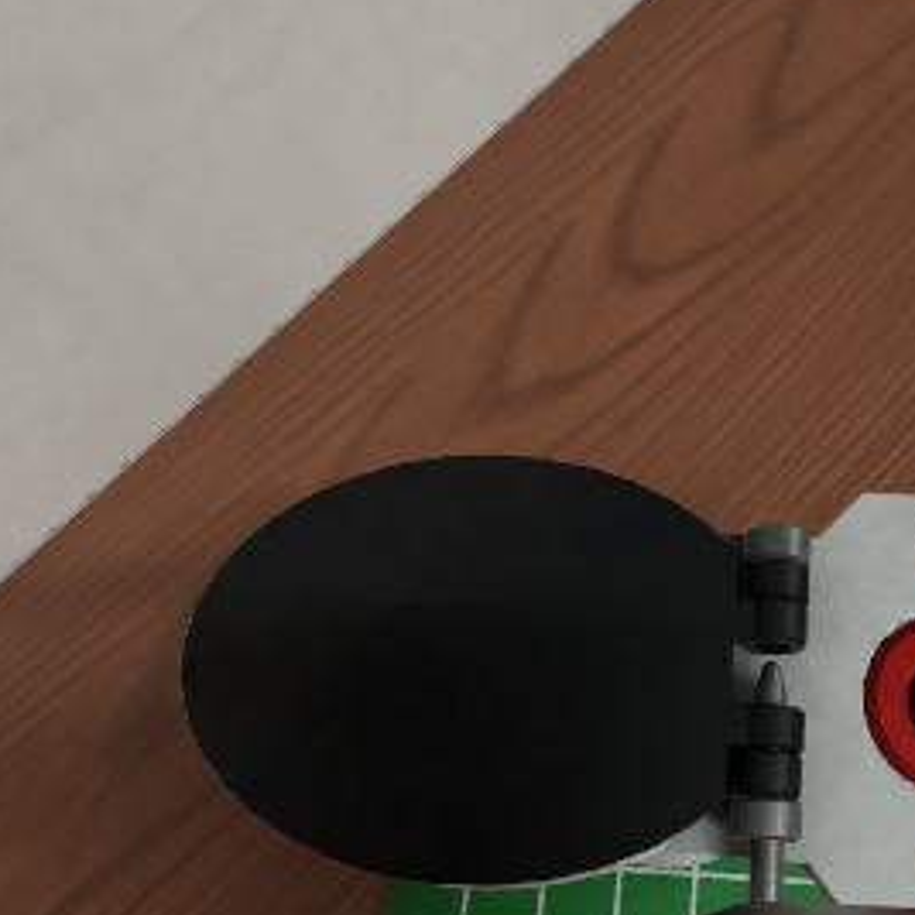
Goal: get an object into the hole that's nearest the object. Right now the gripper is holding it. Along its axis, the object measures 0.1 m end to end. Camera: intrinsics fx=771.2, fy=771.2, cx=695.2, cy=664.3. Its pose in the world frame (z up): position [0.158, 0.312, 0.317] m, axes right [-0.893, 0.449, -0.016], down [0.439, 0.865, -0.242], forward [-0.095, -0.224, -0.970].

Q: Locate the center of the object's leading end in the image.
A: (771, 660)
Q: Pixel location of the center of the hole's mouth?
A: (772, 647)
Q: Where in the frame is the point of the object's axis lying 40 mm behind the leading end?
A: (766, 881)
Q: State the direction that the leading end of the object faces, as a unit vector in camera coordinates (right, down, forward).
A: [0.05, -0.97, 0.24]
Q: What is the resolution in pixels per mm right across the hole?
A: 5.3
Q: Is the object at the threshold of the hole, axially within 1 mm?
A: No
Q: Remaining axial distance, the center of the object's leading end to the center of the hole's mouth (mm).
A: 3 mm
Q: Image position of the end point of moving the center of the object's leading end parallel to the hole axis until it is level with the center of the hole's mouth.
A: (772, 645)
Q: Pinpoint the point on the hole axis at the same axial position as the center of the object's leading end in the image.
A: (772, 662)
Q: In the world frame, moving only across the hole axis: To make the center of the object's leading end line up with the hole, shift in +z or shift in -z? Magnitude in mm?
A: Unclear from this view: probably between 6 mm -z and 5 mm +z. A closer look or another angle would help.
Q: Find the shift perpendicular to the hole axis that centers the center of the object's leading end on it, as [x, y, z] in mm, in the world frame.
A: [-0.2, 0.1, -1.6]
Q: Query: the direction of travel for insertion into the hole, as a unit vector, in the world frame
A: [-0.51, -0.86, 0.01]
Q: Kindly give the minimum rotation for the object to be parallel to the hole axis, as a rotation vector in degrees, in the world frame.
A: [-1, 0, -1]
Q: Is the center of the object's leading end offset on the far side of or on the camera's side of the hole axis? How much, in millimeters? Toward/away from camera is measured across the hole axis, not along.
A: Unclear from this view: probably between 4 mm to the camera's side and 7 mm to the far side. A closer look or another angle would help.
